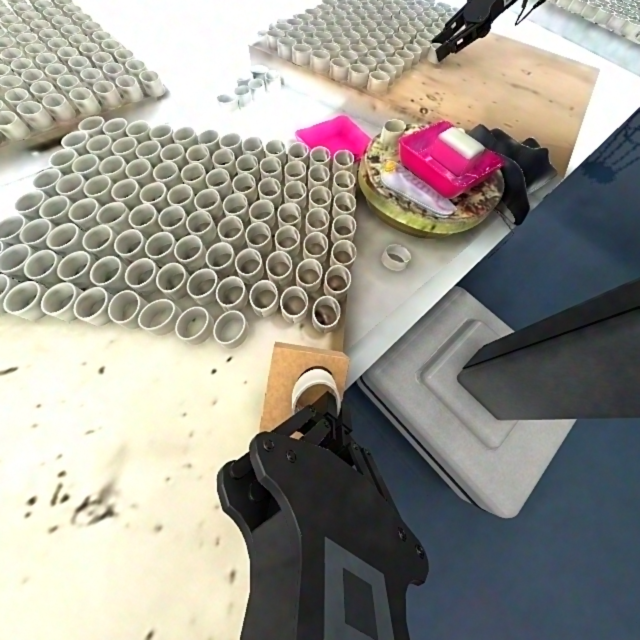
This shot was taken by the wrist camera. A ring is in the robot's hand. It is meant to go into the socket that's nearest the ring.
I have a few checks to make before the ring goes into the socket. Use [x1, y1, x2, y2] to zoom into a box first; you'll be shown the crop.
[250, 360, 360, 470]
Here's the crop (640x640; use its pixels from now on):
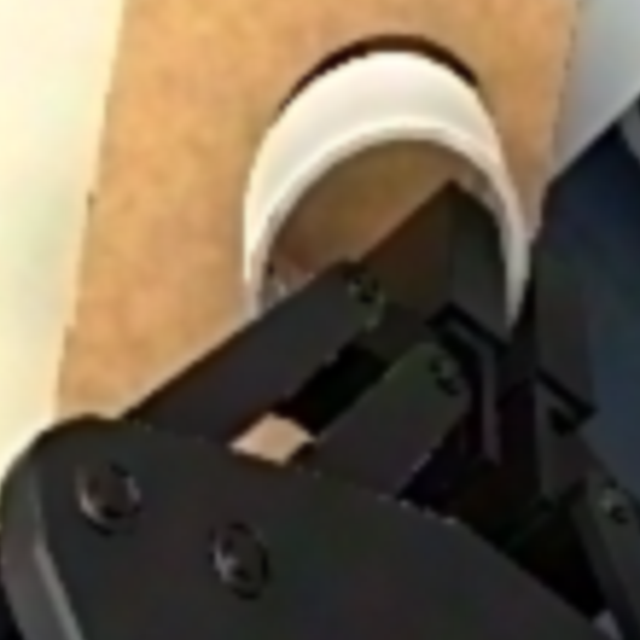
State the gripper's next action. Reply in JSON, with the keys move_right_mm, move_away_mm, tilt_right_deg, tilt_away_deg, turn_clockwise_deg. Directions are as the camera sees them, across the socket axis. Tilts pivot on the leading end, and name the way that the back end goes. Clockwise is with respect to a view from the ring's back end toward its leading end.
{"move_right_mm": 1.2, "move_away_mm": 2.7, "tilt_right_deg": 4, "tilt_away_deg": -8, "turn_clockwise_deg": 0}
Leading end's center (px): [372, 196]
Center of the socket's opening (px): [377, 178]
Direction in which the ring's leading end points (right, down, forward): [-0.10, -0.20, 0.97]
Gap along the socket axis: 12 mm
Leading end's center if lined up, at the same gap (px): [390, 216]
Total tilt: 8.6°
